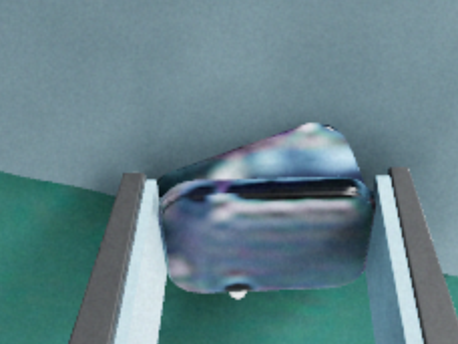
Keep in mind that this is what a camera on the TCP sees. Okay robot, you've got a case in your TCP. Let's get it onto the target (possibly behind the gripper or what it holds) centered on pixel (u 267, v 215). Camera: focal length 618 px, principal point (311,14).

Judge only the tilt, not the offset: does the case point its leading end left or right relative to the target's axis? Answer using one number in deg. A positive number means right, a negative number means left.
0.8
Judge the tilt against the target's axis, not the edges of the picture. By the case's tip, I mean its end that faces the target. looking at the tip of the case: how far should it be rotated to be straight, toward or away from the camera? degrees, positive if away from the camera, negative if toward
+10.4°
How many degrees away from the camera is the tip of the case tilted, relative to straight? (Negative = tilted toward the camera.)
-10.4°
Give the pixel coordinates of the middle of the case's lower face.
(268,228)
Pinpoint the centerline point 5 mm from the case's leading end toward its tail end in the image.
(268,249)
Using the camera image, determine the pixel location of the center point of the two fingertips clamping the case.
(268,218)
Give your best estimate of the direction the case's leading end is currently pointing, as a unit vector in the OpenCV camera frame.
[-0.07, -0.59, 0.81]
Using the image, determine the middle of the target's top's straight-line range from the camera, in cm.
14.9 cm
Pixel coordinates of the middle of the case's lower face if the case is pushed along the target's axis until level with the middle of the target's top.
(267,215)
